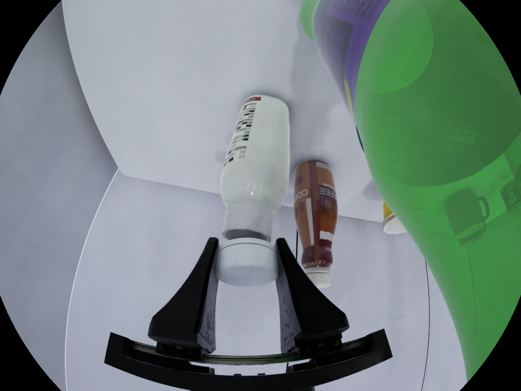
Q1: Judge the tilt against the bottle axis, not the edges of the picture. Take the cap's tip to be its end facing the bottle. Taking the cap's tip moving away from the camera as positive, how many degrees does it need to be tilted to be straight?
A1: -15°
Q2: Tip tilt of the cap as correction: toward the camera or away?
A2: As correction, the tip should be tilted 15° toward the camera.
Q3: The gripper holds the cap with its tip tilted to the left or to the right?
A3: The tip is tilted to the left.
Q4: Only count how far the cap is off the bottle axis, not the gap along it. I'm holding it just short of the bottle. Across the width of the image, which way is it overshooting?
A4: To the right.
